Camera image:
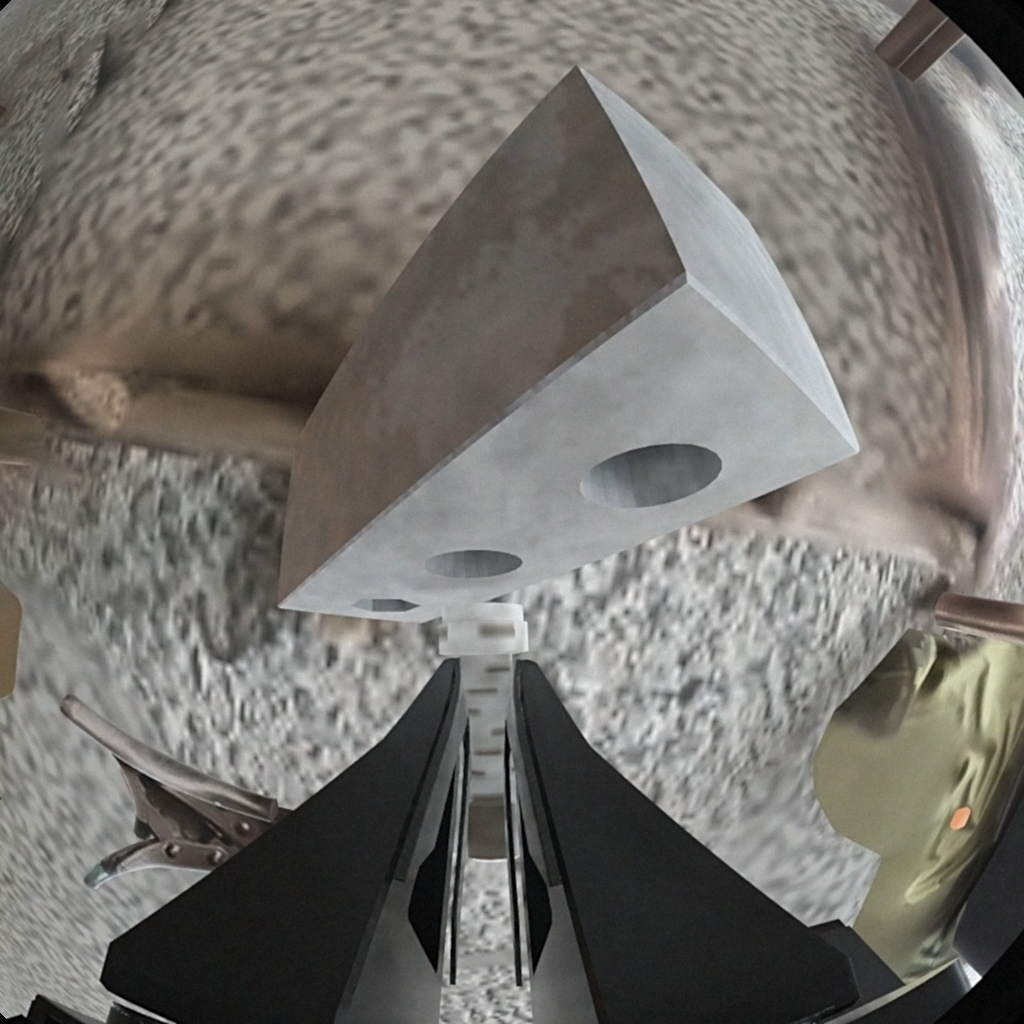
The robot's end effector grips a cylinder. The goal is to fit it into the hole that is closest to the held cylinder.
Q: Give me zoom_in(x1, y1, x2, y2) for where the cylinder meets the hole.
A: zoom_in(250, 500, 750, 1000)
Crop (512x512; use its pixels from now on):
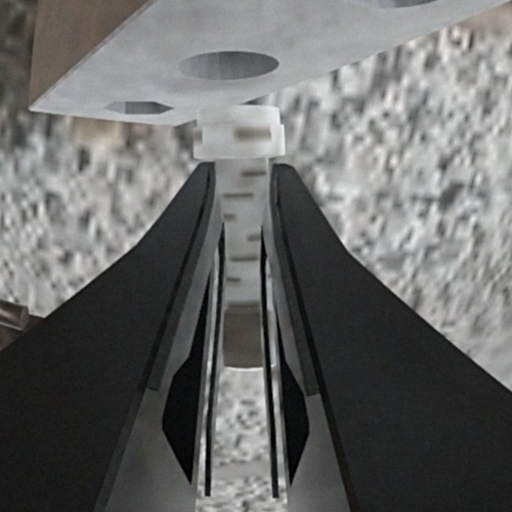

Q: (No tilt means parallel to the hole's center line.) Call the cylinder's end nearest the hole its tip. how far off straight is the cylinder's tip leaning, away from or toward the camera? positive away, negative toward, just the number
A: -4.5°

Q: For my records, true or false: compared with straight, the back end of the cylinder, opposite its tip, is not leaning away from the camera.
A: False

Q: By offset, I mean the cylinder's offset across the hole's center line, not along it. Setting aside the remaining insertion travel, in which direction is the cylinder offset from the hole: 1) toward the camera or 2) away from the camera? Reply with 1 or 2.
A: 2

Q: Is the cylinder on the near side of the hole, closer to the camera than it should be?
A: No

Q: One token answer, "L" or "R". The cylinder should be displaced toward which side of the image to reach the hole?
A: L

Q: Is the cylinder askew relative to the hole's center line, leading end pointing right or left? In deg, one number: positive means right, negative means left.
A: 0.5

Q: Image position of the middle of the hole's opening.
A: (228, 66)

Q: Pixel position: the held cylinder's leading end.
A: (237, 108)

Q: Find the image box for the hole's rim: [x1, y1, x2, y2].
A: [176, 51, 279, 80]

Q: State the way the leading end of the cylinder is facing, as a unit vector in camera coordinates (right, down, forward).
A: [-0.05, -0.95, 0.31]

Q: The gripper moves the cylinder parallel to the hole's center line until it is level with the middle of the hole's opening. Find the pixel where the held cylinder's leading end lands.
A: (236, 75)
